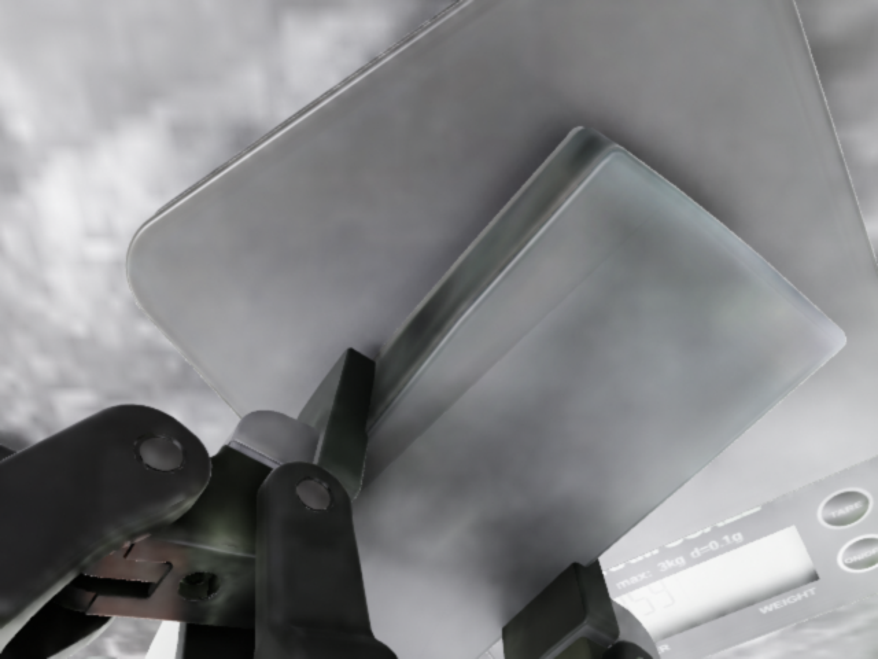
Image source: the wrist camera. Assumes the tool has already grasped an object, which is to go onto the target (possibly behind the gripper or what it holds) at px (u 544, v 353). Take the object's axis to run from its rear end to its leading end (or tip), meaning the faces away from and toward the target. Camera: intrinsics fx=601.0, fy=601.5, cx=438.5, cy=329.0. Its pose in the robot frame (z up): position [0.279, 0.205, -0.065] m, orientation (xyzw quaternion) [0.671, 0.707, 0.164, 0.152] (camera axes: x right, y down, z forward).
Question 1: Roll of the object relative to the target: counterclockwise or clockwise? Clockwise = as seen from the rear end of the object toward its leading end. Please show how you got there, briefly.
Across its leading end, its midline runs from [361, 366] to [537, 478]
Matched to the target, that would run from [391, 340] to [507, 498]
So it's rolled about 21° counterclockwise
Final answer: Counterclockwise

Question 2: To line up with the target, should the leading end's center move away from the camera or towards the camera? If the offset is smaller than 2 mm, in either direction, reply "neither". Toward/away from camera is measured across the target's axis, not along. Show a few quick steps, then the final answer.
Leading end at [453, 424], target at [544, 353]
Gap along the axis ≈ 1.4 mm
Pushed straight on, it lands at [453, 421]
Its miss has a component of 51.3 px away from the camera
Scale that way ≈ 4.05 px/mm
Offset = 51.3 / 4.05 = 12.7 mm
Final answer: Towards

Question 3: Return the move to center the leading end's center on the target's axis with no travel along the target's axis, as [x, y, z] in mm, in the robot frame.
[-17.4, 17.5, 0.0]

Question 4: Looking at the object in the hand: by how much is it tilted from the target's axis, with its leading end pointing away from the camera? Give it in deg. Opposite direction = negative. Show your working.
If it were straight, the object would be seen about 35° from end-on
It's seen about 35° from end-on
Its rear end leans 35 - 35 = 0°
Final answer: 0

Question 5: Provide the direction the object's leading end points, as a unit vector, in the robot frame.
[0.01, 0.00, -1.00]

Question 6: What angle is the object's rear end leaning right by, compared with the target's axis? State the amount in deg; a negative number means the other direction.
0

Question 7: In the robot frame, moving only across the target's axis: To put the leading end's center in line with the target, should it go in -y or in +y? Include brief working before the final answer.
Move right ≈ 21.2 mm, along [-0.24, 0.97, 0.00]
Move away from the camera ≈ -12.7 mm, along [0.97, 0.24, 0.00]
y: 21.2 × 0.97 + -12.7 × 0.24 = 17.5 mm
Final answer: +y

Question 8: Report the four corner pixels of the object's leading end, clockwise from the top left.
[568, 108], [753, 269], [379, 630], [215, 548]

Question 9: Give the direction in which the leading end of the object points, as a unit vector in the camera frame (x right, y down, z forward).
[-0.01, -0.43, 0.90]

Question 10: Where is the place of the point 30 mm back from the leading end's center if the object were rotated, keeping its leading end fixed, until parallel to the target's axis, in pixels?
[458, 527]

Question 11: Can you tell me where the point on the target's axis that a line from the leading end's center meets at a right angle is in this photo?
[545, 357]

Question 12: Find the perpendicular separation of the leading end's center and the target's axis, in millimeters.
24.7 mm
